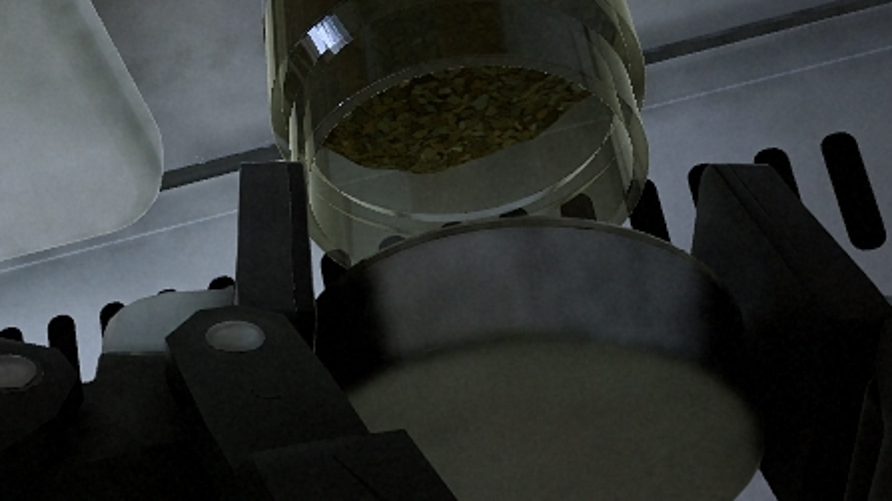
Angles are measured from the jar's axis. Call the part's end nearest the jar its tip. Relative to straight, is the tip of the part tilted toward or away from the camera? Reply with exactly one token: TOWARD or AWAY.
TOWARD

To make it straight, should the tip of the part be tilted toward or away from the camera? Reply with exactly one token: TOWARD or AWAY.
AWAY

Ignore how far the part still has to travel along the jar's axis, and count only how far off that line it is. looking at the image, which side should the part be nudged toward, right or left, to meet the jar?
left

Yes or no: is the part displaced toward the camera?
No

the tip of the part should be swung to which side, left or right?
left

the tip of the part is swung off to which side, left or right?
right

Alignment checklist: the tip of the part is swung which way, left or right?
right
